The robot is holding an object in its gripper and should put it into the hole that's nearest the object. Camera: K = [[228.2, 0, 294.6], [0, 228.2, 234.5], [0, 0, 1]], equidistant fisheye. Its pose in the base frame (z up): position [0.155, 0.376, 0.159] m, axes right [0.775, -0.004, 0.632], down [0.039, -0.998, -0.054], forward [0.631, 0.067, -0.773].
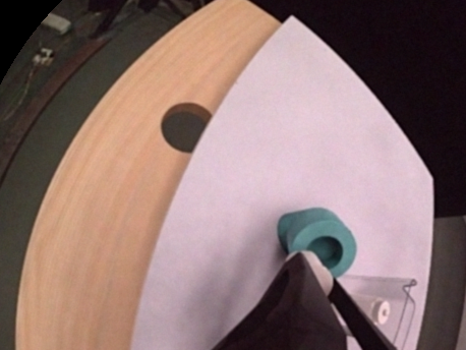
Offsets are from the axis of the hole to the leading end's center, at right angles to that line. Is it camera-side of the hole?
No.

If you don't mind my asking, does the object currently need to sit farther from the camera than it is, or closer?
closer

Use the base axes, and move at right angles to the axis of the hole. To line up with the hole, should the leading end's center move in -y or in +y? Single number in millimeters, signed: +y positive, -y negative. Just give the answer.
+6.8

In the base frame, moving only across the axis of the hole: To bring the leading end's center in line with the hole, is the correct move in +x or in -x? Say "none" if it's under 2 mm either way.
+x

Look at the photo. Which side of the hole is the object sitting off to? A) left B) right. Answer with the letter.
A

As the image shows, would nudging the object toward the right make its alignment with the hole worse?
No

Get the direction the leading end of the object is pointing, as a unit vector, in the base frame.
[0.46, 0.36, -0.81]

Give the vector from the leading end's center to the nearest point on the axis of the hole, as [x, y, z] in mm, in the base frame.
[11.2, 6.8, 11.4]

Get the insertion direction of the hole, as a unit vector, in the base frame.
[0.50, 0.43, -0.75]

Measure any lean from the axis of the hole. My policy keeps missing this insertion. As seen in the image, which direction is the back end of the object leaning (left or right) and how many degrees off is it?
Right, 5.4 degrees

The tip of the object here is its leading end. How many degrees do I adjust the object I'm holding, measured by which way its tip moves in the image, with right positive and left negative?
5.4°

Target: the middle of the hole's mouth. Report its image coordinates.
(324, 253)

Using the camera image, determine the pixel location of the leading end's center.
(301, 266)

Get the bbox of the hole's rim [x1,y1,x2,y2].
[304, 235, 343, 270]

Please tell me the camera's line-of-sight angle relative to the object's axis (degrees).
27.6°

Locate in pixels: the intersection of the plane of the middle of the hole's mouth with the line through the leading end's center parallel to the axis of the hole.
(301, 264)

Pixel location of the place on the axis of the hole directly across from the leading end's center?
(325, 256)
